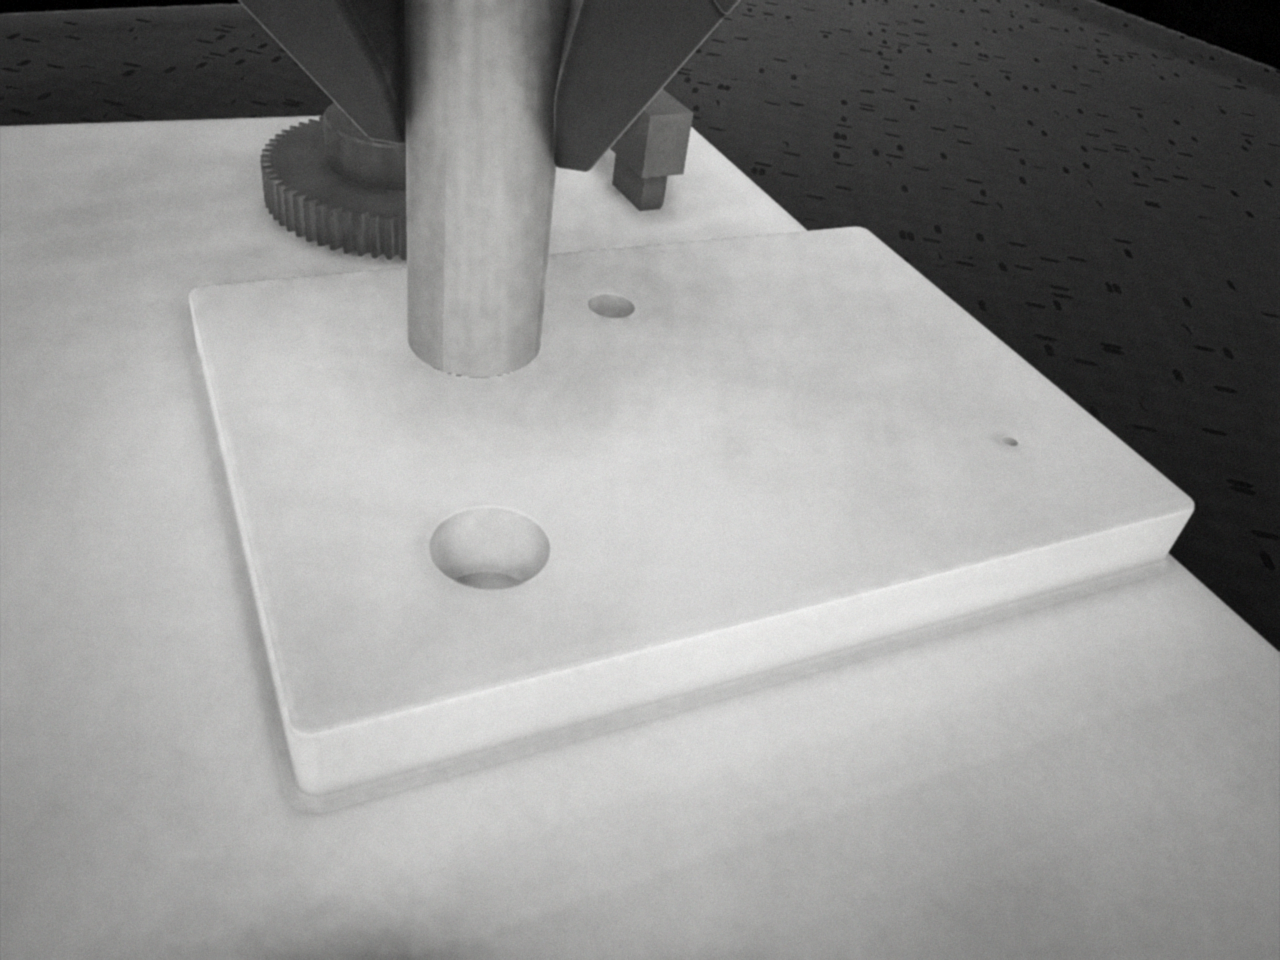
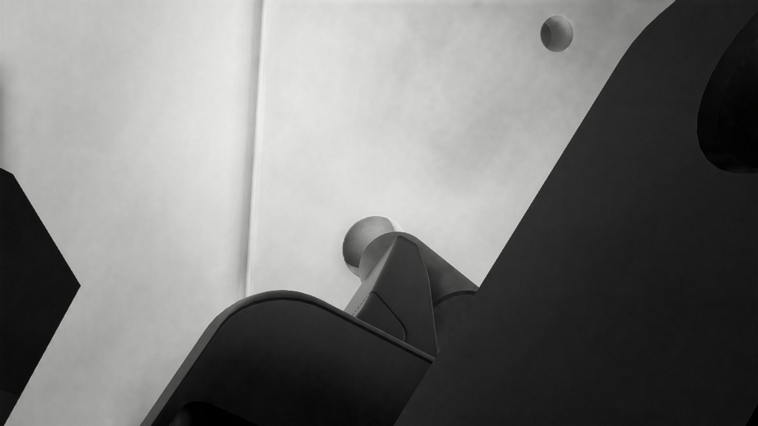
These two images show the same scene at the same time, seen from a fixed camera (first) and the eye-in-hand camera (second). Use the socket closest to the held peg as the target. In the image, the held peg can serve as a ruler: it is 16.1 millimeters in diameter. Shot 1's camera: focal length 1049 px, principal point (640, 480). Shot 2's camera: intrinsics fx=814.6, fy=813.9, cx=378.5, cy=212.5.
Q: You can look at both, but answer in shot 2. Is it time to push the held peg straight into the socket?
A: No. Shift the held peg 2.4 mm right and 2.4 mm down in the image. Then slide it straight in.
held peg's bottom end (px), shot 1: (474, 342)
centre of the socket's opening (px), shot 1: (490, 545)
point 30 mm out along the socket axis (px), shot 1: (499, 369)
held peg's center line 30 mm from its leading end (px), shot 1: (484, 100)
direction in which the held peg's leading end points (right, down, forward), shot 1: [-0.14, 0.76, 0.64]
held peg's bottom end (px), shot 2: (394, 267)
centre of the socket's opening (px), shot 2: (375, 248)
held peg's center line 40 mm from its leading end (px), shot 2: (447, 323)
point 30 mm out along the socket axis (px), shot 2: (402, 274)
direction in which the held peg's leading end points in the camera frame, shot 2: [-0.21, -0.17, 0.96]
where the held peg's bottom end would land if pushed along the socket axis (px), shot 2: (365, 239)
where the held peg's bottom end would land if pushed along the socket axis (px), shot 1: (468, 538)
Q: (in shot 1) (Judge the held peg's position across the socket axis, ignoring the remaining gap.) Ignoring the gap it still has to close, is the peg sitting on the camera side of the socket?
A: No
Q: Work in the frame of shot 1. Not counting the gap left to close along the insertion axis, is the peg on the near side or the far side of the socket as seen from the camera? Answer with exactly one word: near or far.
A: far
